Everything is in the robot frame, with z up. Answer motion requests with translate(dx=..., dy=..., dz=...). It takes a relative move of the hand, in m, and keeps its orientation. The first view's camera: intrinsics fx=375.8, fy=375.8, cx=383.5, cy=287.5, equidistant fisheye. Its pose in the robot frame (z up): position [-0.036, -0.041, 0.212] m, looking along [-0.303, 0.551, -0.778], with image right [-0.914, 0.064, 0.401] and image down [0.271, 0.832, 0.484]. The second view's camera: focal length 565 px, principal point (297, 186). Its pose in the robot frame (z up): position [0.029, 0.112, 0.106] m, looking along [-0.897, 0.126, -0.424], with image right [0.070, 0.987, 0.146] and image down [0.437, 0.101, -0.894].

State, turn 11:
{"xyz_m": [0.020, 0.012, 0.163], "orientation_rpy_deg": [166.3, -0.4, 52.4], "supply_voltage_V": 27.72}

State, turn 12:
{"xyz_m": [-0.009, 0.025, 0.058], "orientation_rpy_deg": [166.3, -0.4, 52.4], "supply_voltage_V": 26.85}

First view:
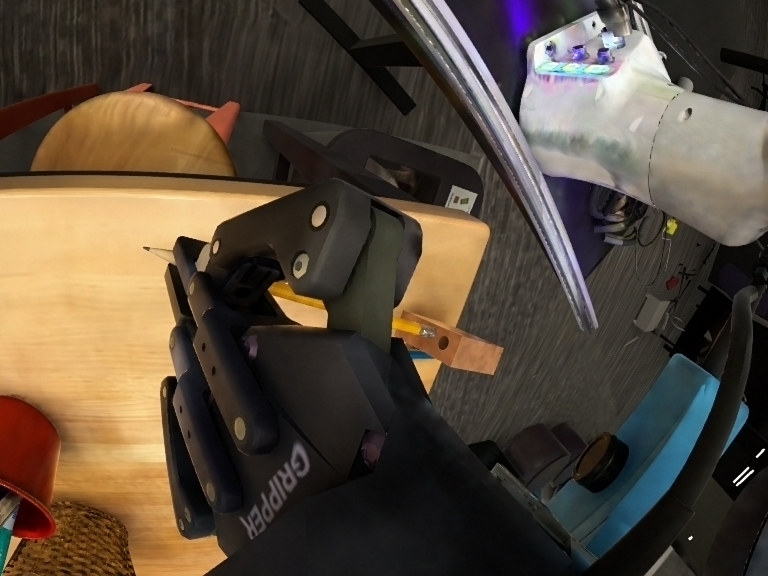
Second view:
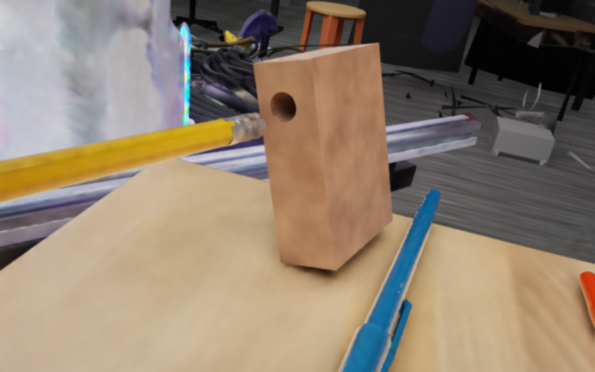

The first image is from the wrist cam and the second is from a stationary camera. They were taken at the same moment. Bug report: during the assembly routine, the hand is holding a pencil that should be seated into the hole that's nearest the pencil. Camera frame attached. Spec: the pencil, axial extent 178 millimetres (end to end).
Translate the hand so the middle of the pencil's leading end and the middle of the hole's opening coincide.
translate(dx=-0.007, dy=0.008, dz=0.005)

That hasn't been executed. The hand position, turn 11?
[0.020, 0.012, 0.163]

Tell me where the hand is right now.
[-0.009, 0.025, 0.058]

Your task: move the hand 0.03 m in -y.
translate(dx=0.000, dy=-0.030, dz=0.000)
